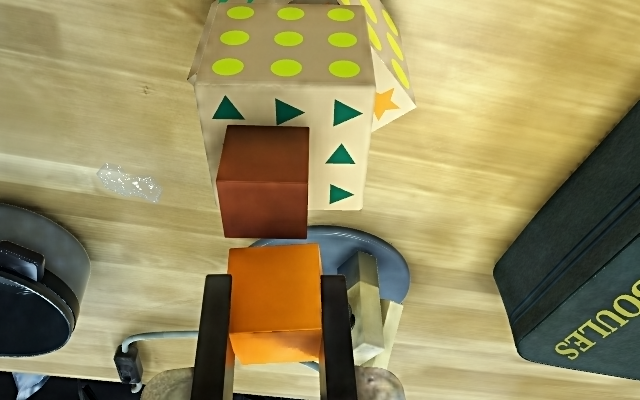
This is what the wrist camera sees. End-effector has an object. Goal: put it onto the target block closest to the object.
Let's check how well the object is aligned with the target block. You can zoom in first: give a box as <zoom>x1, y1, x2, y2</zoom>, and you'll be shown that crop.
<zoom>160, 170, 390, 400</zoom>
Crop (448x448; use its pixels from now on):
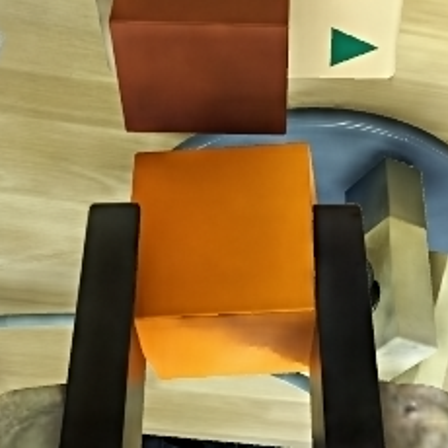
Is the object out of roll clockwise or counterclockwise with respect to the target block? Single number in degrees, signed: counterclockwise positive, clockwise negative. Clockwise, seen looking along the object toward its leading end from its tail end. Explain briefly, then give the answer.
Across its leading end, its midline runs from (151, 191) to (314, 181)
Matched to the target block, that would run from (150, 187) to (314, 185)
So it's rolled about 6° counterclockwise
So: 6
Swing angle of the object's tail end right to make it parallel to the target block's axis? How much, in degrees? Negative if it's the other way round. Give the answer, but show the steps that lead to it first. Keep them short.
Leading end at (232, 186)
20 mm back along its center line: (230, 311)
If it were straight, that would be at (225, 302)
The difference has a component of 6.9 px right
At about 7.05 px/mm, that's 6.9 / 7.05 = 1.0 mm
Its tail end leans asin(1.0 / 20) = 3° that way, so its leading end points left
So: -3
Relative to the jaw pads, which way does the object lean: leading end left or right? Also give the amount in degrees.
0 deg
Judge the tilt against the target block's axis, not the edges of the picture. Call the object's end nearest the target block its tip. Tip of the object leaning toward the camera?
Yes
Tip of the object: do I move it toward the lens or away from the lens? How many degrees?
Away from the lens, 8°
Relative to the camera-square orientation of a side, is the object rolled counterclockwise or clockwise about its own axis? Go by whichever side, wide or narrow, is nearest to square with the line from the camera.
counterclockwise
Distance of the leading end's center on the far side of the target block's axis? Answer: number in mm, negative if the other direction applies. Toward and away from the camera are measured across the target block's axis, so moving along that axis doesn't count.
14.1
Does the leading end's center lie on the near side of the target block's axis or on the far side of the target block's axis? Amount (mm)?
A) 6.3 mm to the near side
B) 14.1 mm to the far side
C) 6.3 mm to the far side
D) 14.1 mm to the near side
B
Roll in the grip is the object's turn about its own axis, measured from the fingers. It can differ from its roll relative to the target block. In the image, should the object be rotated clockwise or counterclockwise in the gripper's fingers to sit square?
clockwise
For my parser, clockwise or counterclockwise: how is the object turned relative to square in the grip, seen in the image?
counterclockwise
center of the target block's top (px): (202, 83)
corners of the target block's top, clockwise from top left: (106, 21), (290, 26), (287, 137), (124, 133)
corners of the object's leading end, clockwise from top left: (134, 151), (308, 140), (319, 217), (167, 227)
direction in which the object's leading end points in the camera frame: [-0.03, -0.82, 0.58]
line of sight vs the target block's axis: 48 deg
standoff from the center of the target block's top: 8.3 mm
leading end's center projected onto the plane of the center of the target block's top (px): (235, 144)
